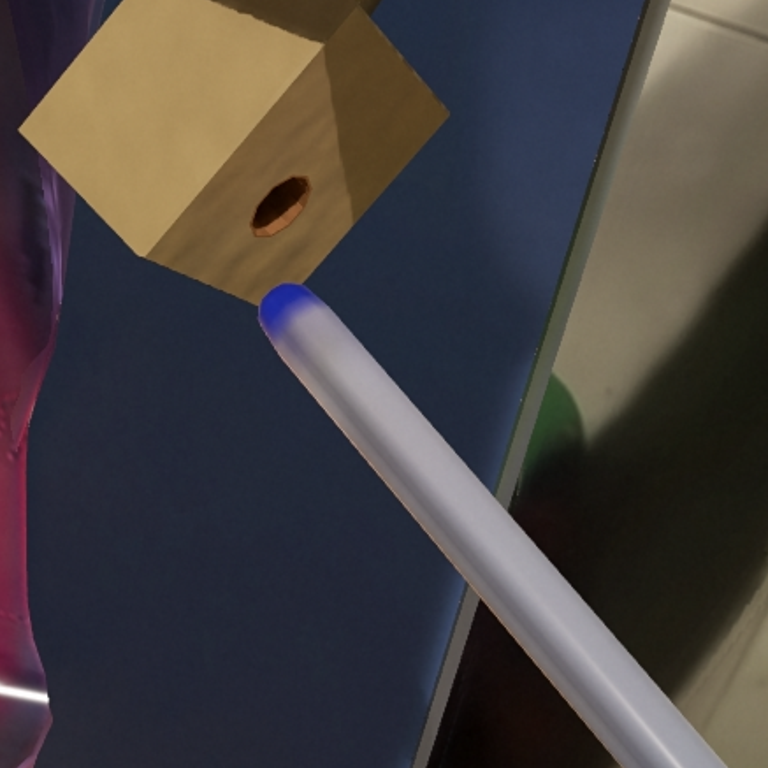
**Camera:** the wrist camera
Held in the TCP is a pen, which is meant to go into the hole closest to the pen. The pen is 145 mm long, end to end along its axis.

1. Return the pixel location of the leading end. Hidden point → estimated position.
(276, 298)

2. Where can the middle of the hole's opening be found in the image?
(281, 206)

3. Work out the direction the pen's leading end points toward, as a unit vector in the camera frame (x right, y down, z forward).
[-0.63, -0.73, 0.27]

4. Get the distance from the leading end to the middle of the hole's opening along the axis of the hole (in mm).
9 mm

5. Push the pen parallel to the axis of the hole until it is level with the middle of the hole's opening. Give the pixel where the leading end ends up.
(232, 253)

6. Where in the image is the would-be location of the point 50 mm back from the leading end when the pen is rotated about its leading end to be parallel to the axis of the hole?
(549, 574)

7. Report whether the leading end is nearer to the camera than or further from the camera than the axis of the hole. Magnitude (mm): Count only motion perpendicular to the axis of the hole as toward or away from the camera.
nearer, 1 mm

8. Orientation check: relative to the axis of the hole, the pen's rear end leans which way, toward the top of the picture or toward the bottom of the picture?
down

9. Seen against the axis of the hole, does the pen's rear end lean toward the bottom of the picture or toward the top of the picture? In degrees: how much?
down, 4.0°

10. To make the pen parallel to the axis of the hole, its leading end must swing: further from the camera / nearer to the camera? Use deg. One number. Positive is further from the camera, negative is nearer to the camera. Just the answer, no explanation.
0.0

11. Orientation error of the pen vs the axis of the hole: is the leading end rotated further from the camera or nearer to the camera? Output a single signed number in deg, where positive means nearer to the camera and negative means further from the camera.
0.0

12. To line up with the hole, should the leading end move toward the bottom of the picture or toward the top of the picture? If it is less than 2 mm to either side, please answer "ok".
up

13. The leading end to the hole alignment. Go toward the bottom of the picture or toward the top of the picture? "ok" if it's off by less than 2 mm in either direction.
up
